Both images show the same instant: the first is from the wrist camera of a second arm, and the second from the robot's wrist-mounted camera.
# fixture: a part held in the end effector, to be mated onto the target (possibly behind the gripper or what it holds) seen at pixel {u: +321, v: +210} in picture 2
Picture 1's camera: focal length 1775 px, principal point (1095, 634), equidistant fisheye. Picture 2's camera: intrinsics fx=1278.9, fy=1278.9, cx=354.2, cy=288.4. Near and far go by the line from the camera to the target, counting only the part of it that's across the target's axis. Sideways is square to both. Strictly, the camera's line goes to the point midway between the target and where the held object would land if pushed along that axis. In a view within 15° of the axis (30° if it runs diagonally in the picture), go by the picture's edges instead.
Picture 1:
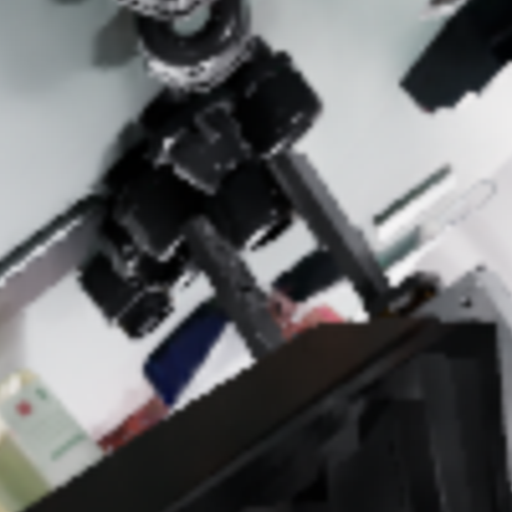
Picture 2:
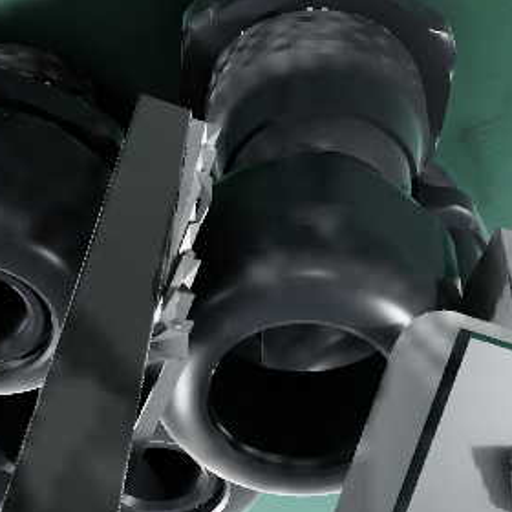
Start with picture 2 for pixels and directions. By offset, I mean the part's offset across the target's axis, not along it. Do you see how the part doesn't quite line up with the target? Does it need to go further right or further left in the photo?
It needs to go further right.

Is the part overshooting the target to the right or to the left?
left

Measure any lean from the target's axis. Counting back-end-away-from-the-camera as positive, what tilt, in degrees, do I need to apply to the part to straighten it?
9 degrees

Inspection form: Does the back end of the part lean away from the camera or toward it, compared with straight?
The back end leans 9° toward the camera.

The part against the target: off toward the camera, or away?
away

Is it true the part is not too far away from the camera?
No

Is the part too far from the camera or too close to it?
Too far from the camera, by 7 mm.
